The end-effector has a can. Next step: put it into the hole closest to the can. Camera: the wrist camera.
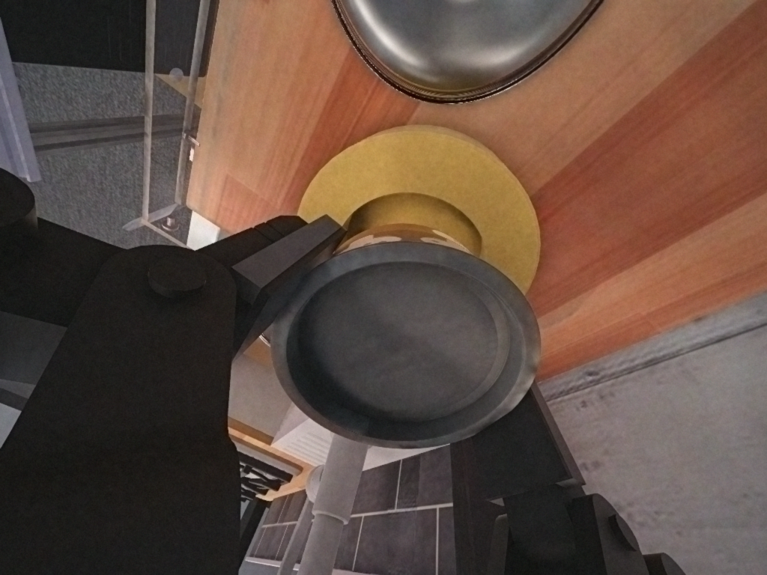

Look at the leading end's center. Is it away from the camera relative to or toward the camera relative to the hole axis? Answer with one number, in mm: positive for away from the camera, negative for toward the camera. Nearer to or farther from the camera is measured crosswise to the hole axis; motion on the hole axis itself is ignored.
1
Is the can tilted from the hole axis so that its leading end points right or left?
left
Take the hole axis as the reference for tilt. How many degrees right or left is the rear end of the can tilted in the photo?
7° right.
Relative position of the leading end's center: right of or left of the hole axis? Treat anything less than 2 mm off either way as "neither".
neither
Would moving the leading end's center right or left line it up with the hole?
left
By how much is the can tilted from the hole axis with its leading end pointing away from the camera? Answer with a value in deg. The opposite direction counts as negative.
11
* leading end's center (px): [400, 307]
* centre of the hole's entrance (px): [406, 269]
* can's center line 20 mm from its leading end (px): [401, 343]
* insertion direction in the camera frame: [0.19, -0.59, 0.78]
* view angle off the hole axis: 33°
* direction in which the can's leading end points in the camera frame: [0.05, -0.45, 0.89]
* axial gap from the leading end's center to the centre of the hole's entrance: 25 mm
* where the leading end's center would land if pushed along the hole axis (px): [407, 271]
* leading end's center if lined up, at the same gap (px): [398, 305]
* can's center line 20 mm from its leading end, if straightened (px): [391, 351]
